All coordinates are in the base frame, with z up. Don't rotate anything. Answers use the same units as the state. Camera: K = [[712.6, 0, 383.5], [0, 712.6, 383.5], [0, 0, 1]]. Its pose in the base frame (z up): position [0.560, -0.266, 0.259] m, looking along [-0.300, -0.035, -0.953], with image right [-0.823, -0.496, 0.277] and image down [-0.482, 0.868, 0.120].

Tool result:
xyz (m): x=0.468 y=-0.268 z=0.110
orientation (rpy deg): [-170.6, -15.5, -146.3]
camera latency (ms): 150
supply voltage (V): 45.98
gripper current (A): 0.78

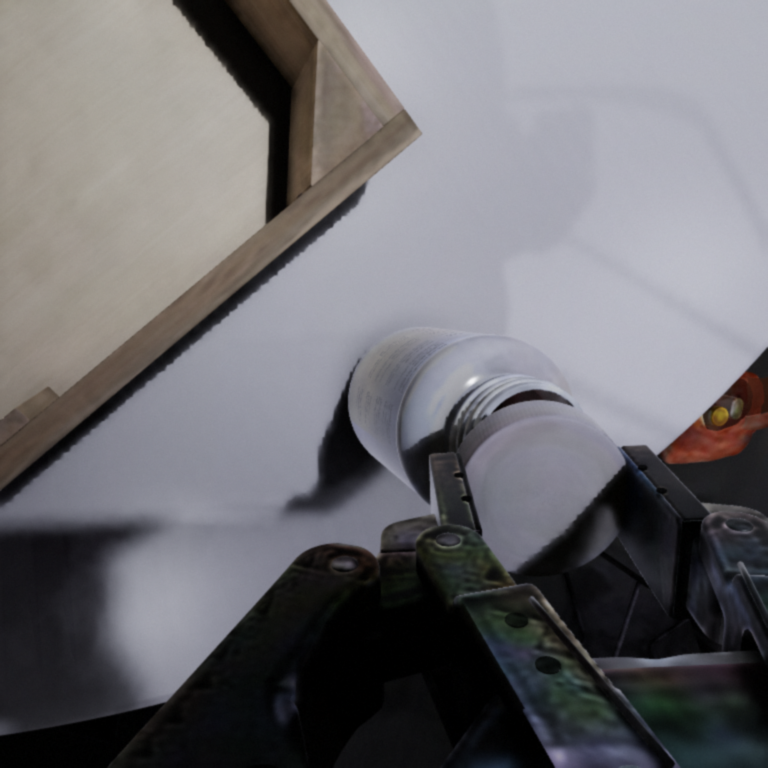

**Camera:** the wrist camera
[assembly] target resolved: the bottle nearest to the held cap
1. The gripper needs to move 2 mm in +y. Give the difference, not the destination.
x=0.000 y=0.002 z=0.000
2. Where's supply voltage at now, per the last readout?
45.98 V
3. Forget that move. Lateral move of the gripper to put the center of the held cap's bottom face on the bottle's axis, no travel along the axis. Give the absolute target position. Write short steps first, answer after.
Now at x=0.468 y=-0.268 z=0.110
Move by x=-0.004 y=-0.007 z=0.000
x: 0.468 - 0.004 = 0.464
y: -0.268 - 0.007 = -0.275
z: 0.110 + 0.000 = 0.110
Answer: x=0.464 y=-0.275 z=0.110
